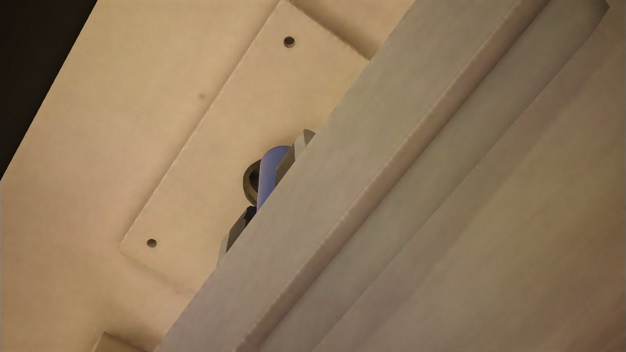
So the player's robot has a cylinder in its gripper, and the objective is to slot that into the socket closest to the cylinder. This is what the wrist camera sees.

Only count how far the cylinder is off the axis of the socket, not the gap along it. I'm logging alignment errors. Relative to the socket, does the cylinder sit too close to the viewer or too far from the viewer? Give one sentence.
It sits too close to the viewer.
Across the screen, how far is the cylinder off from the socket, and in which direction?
3.6 mm to the right
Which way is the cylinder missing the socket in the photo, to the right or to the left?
It's missing it to the right.
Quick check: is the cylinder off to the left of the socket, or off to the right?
It's off to the right.
